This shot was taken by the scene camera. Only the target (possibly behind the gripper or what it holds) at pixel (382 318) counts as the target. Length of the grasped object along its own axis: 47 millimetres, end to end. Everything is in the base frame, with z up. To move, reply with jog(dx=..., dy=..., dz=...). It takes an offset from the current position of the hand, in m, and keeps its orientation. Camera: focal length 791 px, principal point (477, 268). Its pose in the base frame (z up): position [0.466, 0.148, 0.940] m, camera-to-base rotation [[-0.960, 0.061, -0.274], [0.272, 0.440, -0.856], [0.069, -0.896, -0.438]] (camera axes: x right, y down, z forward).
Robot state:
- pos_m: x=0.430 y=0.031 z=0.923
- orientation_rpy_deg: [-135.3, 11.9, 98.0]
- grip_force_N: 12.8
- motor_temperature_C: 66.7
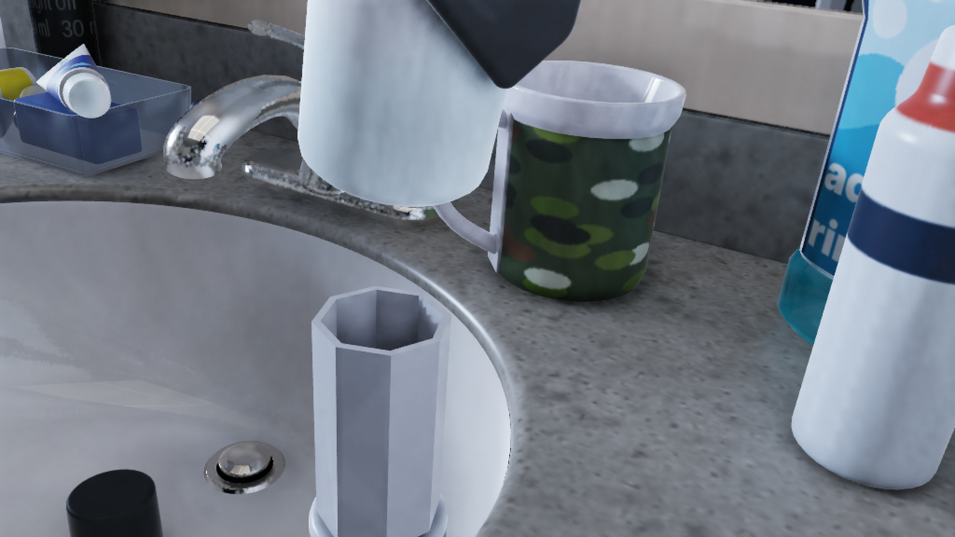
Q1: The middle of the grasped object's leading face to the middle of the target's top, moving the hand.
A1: jog(dx=0.001, dy=-0.003, dz=-0.030)
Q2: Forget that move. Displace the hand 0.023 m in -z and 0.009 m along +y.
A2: jog(dx=0.000, dy=0.009, dz=-0.023)
